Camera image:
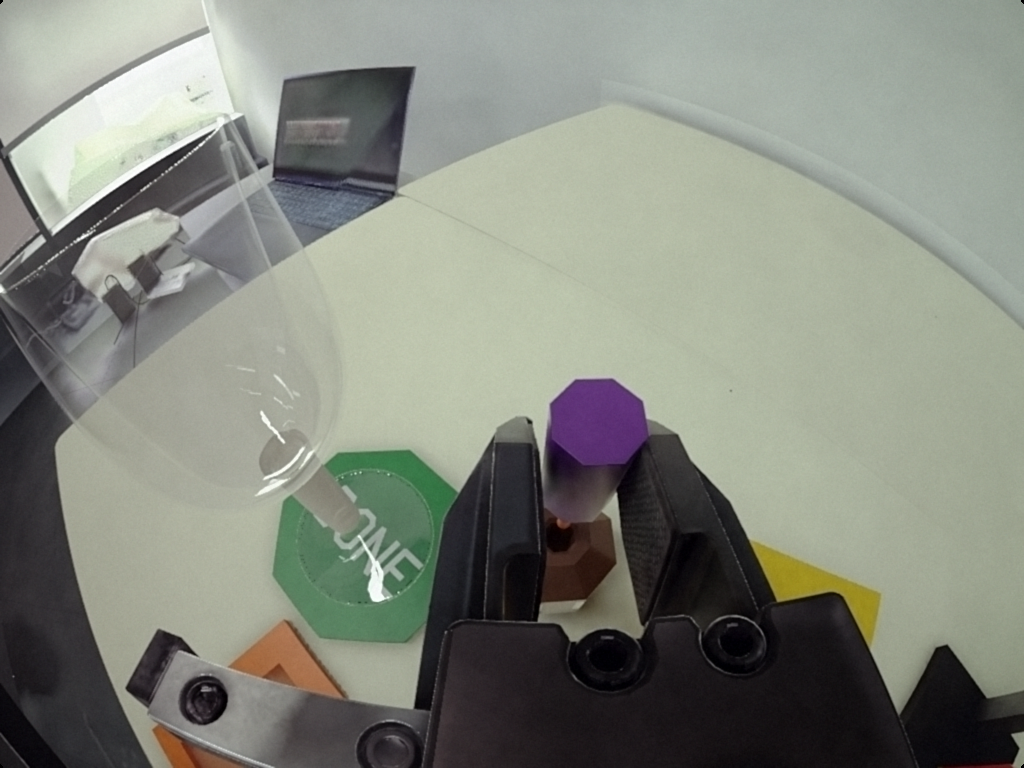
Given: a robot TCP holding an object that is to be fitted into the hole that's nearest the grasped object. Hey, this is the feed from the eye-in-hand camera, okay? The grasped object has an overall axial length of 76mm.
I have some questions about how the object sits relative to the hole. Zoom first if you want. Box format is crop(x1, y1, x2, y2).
crop(510, 480, 610, 580)
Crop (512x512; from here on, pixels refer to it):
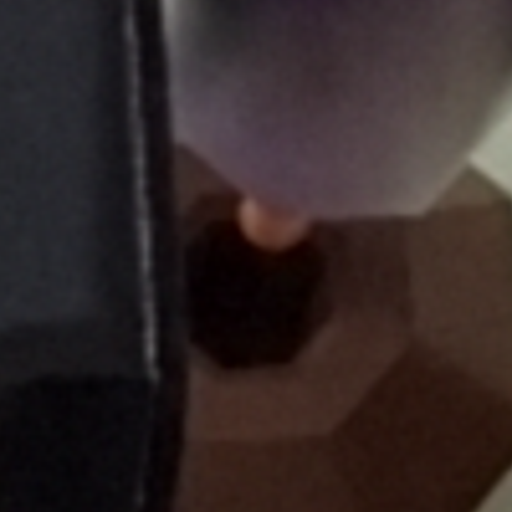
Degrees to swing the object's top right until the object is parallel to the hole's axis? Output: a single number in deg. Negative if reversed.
-2
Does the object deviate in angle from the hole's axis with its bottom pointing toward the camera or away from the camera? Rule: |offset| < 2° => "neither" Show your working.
If it were straight, the object would be seen about 19° from end-on
It's seen about 15° from end-on
Its top leans 19 - 15 = 4° toward the camera, so its bottom points away from the camera
=> Away
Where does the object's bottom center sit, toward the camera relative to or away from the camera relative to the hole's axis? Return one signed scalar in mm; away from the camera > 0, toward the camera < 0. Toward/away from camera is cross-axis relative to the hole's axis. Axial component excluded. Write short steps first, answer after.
Bottom at [273, 222], hole at [251, 285]
Gap along the axis ≈ 7.4 mm
Pushed straight in, it lands at [264, 256]
Its miss has a component of 30.8 px away from the camera
Scale that way ≈ 13.62 px/mm
Offset = 30.8 / 13.62 = 2.3 mm
=> 2.3
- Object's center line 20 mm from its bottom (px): [304, 138]
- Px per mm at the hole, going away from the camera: 13.7
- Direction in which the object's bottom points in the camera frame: [0.02, 0.54, 0.84]
